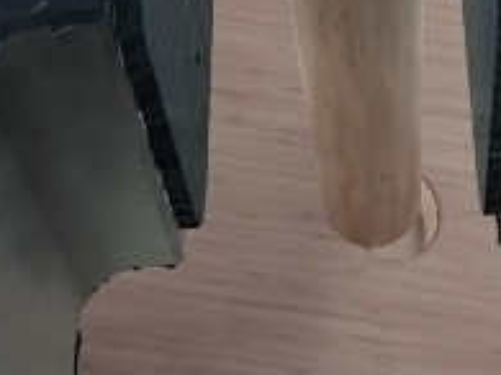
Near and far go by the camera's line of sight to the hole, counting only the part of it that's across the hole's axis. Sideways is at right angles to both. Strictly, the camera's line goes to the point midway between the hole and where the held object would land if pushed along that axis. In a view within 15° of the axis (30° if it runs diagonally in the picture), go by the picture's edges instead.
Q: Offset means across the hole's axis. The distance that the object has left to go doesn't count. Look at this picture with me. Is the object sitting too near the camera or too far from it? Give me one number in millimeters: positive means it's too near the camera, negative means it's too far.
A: +11.5 mm
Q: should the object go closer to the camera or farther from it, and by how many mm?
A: farther from the camera, 11.5 mm
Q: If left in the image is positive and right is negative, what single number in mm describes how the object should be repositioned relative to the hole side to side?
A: -3.2 mm
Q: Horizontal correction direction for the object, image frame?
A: right
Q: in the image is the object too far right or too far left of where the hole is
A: too far left
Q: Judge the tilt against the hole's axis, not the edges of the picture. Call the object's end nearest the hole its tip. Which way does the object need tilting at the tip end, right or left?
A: Left
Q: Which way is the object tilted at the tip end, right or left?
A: Right
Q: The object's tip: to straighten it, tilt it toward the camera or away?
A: Toward, by 6°.
